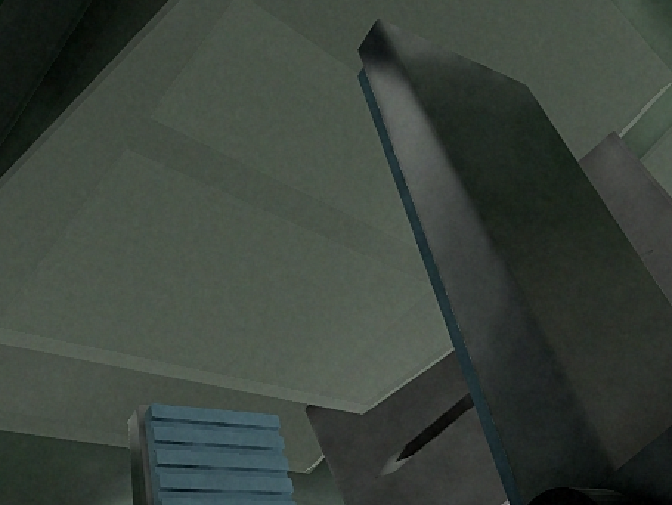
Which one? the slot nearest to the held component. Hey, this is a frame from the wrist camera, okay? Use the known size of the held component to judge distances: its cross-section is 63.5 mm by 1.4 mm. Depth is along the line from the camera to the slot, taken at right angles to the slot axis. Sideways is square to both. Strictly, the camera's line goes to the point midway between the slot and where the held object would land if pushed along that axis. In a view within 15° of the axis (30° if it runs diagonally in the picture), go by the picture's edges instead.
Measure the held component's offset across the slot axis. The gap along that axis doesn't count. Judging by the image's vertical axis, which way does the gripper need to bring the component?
Down

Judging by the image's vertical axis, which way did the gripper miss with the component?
Up

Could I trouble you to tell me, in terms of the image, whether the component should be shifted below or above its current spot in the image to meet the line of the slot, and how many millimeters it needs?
Below, 3.1 mm

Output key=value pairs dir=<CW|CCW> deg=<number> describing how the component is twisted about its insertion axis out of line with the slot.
dir=CW deg=8

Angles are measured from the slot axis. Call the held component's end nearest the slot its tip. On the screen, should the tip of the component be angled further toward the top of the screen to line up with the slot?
No

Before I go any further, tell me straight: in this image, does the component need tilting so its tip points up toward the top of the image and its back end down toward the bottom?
No

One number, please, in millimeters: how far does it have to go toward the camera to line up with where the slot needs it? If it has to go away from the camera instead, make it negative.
+2.3 mm
